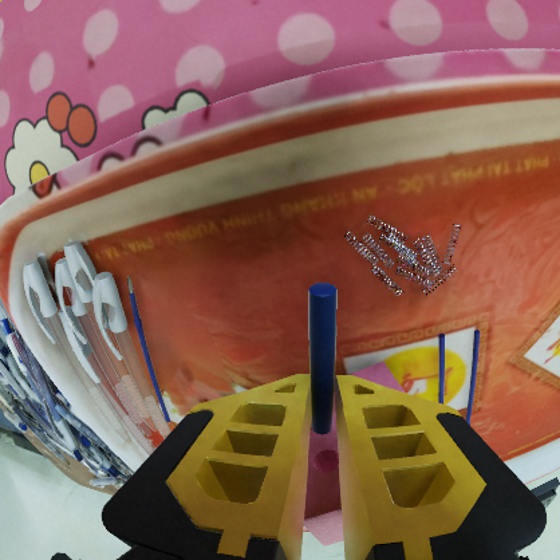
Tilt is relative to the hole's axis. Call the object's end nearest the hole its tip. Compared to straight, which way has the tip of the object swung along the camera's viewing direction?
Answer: Away from the camera

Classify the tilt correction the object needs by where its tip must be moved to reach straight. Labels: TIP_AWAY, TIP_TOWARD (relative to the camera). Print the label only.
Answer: TIP_TOWARD

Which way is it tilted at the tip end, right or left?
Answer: left

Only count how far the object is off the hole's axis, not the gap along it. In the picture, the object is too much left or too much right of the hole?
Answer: Too much right

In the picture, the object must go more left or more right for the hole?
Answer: More left

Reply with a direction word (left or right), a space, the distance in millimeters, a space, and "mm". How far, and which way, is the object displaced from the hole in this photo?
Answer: right 2.9 mm
